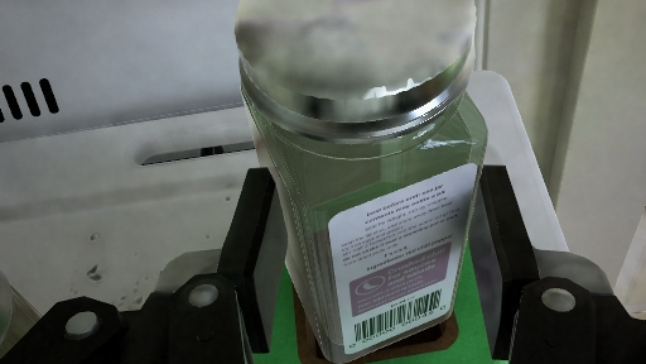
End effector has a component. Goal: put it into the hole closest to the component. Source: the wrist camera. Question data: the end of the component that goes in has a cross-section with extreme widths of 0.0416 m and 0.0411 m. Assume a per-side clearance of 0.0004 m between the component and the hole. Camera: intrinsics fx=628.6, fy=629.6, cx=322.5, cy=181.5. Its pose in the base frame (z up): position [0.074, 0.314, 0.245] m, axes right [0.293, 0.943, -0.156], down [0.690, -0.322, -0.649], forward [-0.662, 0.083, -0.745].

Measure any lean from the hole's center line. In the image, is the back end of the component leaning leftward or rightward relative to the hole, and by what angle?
Rightward, 4°
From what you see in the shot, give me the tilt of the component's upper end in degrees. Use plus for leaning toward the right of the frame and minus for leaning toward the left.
4°
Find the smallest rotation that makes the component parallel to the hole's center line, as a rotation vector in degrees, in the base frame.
[3, -6, 0]
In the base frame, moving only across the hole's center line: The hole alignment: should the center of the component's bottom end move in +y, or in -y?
+y
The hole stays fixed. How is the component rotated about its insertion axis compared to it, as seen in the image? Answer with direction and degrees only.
counterclockwise 15 degrees
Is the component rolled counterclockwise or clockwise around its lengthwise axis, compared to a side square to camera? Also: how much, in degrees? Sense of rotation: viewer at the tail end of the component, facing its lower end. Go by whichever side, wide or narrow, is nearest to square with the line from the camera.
counterclockwise, 22°
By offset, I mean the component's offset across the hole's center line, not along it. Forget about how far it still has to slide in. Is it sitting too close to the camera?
Yes
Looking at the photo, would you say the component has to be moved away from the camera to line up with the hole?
Yes
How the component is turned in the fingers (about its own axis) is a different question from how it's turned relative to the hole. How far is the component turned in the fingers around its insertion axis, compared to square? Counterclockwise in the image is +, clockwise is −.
24°
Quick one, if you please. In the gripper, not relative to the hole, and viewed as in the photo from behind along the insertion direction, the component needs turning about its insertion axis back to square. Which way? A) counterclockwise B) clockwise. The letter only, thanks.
B
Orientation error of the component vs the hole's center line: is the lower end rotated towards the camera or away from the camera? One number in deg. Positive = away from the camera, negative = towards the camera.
+5
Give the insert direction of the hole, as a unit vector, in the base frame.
[0.00, 0.00, -1.00]
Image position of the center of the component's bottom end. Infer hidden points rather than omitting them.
[366, 286]
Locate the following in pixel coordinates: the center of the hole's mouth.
[368, 288]
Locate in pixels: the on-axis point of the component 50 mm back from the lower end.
[361, 193]
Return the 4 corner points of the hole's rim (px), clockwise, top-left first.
[298, 246], [420, 224], [450, 338], [309, 362]
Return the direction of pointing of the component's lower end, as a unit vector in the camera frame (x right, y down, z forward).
[0.08, 0.59, 0.80]
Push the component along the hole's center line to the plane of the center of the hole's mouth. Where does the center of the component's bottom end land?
[367, 294]
